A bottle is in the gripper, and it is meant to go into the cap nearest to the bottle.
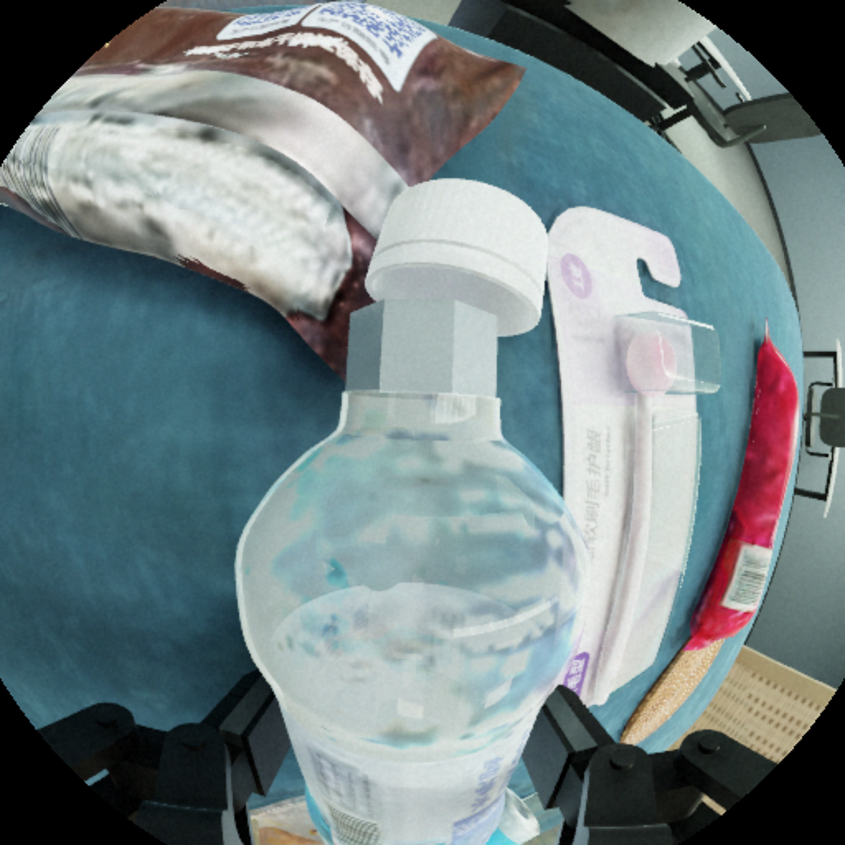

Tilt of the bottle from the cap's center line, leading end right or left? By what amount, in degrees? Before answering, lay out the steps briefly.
Leading end at (424, 320)
50 mm back along its center line: (412, 599)
If it were straight, that would be at (364, 599)
The difference has a component of 48.0 px right
At about 5.5 px/mm, that's 48.0 / 5.5 = 8.7 mm
Its rear end leans asin(8.7 / 50) = 10° that way, so its leading end points left
=> 10° left
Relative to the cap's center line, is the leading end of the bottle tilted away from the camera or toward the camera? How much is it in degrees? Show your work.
If it were straight, the bottle would be seen about 72° from end-on
It's seen about 75° from end-on
Its rear end leans 75 - 72 = 3° away from the camera, so its leading end points toward the camera
=> 3° toward
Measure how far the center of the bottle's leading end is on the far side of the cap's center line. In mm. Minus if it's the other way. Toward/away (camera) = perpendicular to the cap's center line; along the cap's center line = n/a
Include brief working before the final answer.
Leading end at (424, 320), cap at (451, 306)
Gap along the axis ≈ 3.6 mm
Pushed straight in, it lands at (429, 301)
Its miss has a component of 0.3 px away from the camera
Scale that way ≈ 2.06 px/mm
Offset = 0.3 / 2.06 = 0.1 mm
=> +0.1
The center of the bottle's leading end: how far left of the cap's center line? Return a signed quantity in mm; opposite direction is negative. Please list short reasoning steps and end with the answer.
Leading end at (424, 320), cap at (451, 306)
Gap along the axis ≈ 3.6 mm
Pushed straight in, it lands at (429, 301)
Its miss has a component of 22.4 px left
Scale that way ≈ 5.86 px/mm
Offset = 22.4 / 5.86 = 3.8 mm
=> +3.8
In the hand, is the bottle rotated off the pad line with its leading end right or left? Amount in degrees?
0°
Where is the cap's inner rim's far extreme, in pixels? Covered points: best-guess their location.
(443, 328)
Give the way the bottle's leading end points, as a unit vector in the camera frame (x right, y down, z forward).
[0.04, -1.00, -0.03]
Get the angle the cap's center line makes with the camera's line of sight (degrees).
69
